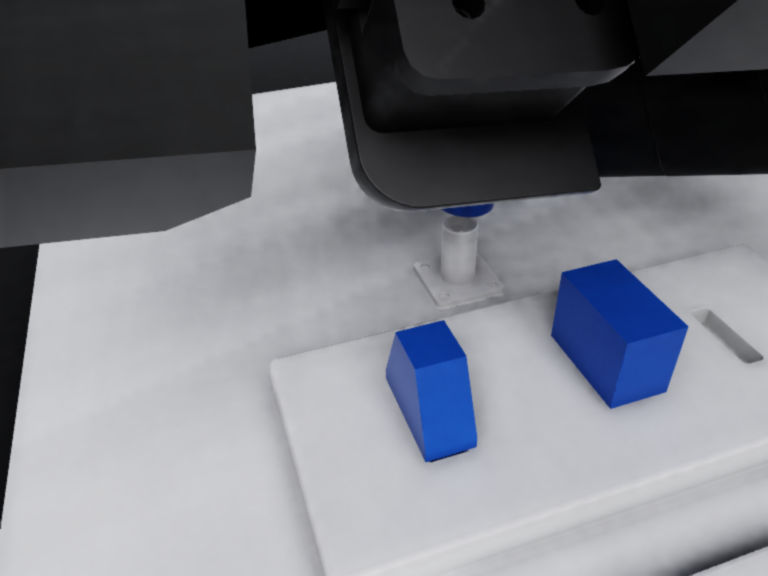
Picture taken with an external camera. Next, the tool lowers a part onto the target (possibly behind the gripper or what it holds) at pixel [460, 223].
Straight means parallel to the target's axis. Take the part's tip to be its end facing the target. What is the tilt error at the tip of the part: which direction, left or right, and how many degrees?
Left, 5°
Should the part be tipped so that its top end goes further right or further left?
left
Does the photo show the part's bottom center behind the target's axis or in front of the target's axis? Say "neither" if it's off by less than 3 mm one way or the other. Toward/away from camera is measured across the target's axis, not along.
Behind
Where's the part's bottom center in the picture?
(463, 202)
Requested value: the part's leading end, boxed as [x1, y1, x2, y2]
[433, 186, 493, 218]
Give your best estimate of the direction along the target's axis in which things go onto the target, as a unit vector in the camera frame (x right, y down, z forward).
[0.03, 0.79, 0.62]
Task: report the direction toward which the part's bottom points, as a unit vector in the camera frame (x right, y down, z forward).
[-0.06, 0.78, 0.62]
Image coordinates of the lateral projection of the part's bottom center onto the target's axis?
(460, 213)
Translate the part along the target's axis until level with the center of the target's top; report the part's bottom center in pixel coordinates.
(463, 212)
